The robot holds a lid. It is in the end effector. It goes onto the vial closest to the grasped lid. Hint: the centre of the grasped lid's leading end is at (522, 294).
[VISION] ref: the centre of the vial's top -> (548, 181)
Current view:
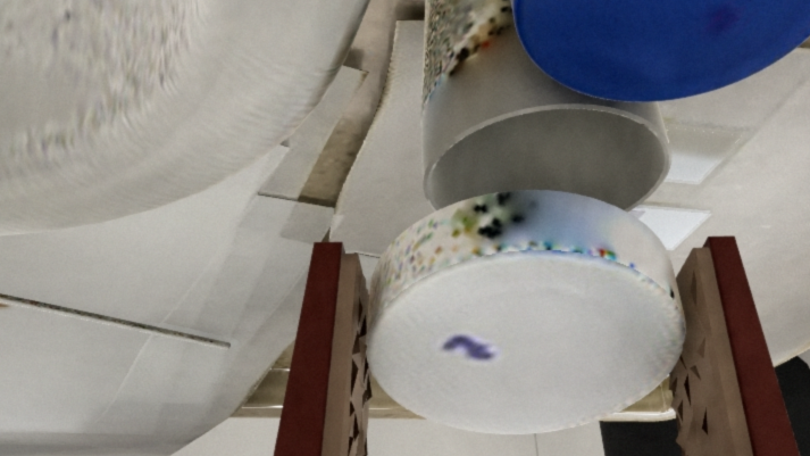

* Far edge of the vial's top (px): (554, 237)
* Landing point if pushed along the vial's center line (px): (509, 186)
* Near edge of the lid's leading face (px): (506, 189)
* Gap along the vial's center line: 17.9 mm
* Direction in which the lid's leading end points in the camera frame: [-0.06, -0.64, 0.77]
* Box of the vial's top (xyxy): [423, 106, 672, 239]
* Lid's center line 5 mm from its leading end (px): (525, 324)
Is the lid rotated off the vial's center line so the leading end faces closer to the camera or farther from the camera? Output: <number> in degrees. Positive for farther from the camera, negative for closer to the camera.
14
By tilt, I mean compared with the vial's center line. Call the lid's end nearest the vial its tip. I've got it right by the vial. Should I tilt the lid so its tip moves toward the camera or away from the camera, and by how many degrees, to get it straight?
Tip toward the camera, 14°
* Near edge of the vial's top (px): (541, 107)
